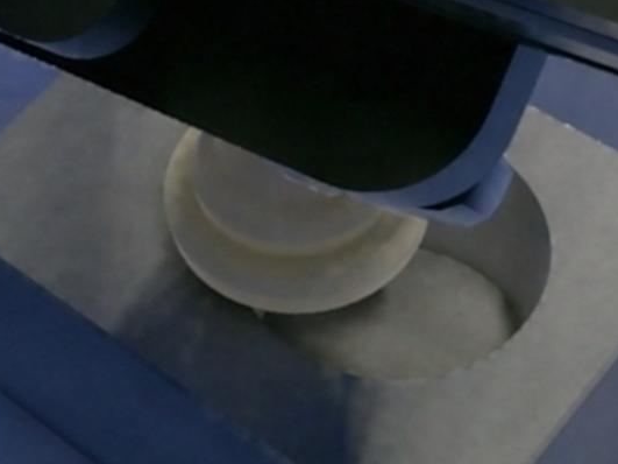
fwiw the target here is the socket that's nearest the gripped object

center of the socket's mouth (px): [390, 243]
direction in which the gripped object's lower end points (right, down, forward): [0.17, 0.57, 0.80]
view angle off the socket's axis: 34 deg
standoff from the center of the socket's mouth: 3.6 mm
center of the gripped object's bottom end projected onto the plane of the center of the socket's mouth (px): [299, 224]
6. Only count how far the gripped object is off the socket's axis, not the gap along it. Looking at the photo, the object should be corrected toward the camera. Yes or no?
Yes
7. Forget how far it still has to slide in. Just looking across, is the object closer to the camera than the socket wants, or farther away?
farther away
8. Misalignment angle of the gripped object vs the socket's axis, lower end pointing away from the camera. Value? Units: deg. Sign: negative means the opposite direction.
+1
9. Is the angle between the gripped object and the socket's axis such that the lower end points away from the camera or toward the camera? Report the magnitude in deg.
away, 1 deg
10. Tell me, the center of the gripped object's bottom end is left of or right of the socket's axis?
left
